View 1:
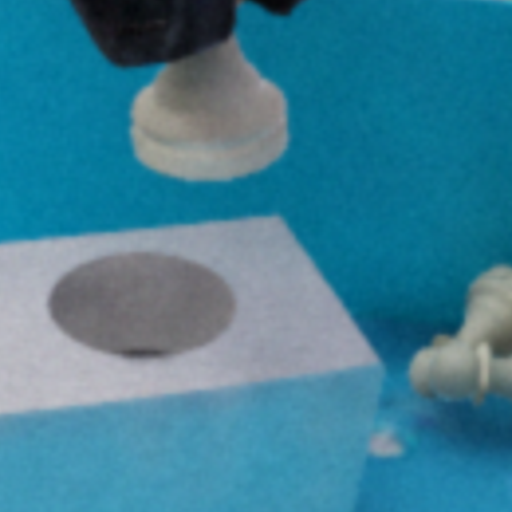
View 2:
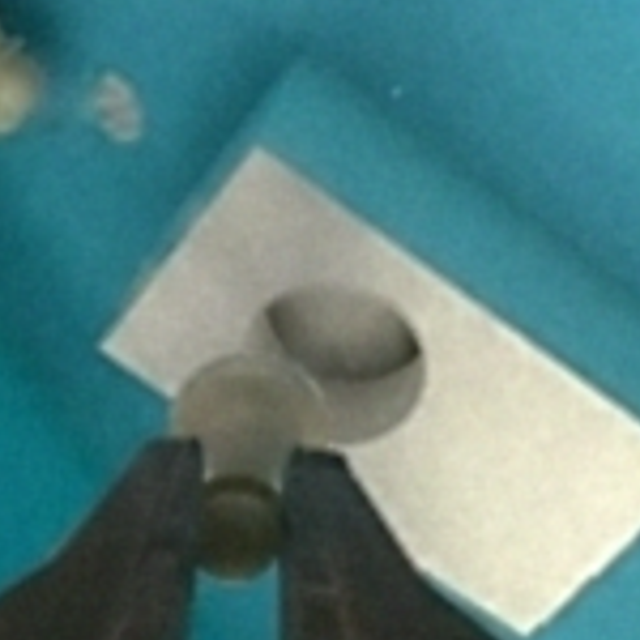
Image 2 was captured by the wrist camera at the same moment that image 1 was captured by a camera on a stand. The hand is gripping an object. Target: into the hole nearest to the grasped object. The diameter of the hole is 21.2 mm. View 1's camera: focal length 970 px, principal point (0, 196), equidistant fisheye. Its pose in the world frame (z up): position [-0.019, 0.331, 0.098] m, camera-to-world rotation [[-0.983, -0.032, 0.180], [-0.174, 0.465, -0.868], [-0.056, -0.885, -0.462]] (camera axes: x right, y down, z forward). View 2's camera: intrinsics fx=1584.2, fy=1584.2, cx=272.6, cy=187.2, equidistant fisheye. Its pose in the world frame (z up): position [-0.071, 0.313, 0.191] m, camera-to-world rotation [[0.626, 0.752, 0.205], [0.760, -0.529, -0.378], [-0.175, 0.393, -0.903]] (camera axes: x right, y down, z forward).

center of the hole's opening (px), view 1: (142, 300)
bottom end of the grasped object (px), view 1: (210, 142)
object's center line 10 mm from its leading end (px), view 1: (205, 54)
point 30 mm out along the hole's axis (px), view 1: (145, 45)
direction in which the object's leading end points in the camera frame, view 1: [0.15, 0.85, 0.51]
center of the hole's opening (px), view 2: (332, 366)
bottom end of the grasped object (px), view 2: (251, 418)
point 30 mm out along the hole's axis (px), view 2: (288, 518)
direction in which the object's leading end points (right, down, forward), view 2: [0.06, -0.42, 0.91]
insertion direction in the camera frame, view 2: [0.18, -0.39, 0.90]
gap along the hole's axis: 19 mm
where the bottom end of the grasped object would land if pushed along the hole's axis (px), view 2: (282, 331)
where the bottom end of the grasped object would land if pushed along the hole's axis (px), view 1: (202, 294)
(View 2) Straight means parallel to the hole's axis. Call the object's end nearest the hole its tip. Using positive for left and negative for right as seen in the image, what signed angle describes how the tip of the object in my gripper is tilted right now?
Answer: 7°
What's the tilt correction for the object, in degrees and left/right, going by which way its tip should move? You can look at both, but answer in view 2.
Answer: 7° right
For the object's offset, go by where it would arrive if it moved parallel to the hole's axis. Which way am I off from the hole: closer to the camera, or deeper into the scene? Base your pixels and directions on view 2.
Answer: Closer to the camera.
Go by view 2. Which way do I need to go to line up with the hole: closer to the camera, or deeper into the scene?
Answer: Deeper into the scene.
